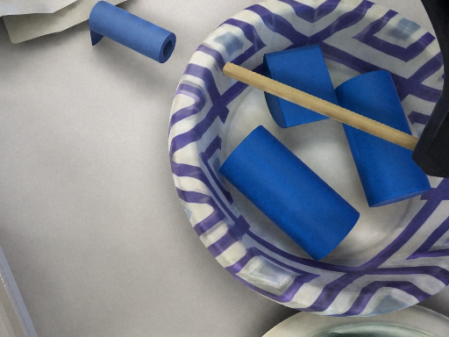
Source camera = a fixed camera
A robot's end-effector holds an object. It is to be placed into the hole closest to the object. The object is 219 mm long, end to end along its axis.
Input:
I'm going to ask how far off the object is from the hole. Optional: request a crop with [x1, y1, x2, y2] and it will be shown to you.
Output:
[100, 0, 270, 170]
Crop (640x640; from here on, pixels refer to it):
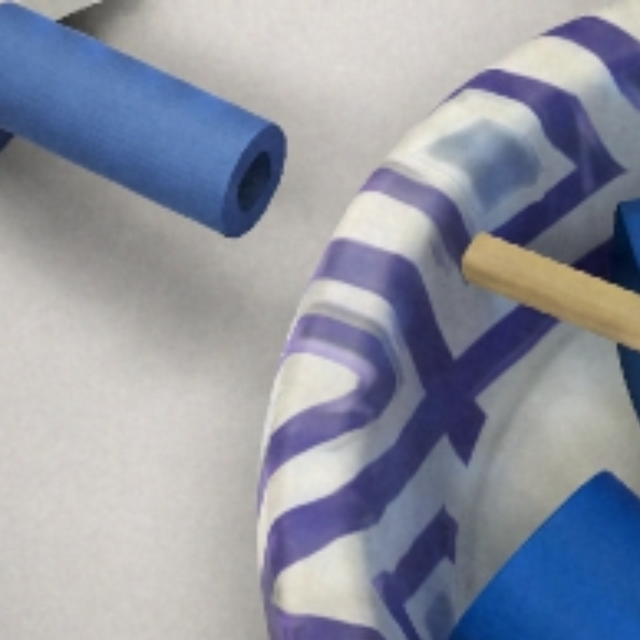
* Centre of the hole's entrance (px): (254, 182)
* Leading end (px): (472, 255)
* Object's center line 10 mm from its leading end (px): (547, 286)

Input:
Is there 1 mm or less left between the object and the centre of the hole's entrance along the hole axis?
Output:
No
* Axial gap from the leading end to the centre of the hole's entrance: 0.031 m
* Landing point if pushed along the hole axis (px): (244, 148)
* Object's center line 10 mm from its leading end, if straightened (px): (548, 291)

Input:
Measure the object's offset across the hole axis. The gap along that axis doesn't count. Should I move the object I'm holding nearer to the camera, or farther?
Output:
I should move it farther.

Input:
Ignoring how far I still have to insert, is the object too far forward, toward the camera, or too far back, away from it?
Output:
It's too far forward.

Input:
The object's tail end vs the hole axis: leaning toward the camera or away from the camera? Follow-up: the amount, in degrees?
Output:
6° toward

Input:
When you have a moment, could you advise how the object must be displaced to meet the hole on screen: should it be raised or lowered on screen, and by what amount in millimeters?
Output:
Lowered, 3 mm

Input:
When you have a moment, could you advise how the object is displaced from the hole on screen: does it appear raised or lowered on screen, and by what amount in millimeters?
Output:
Raised, 3 mm
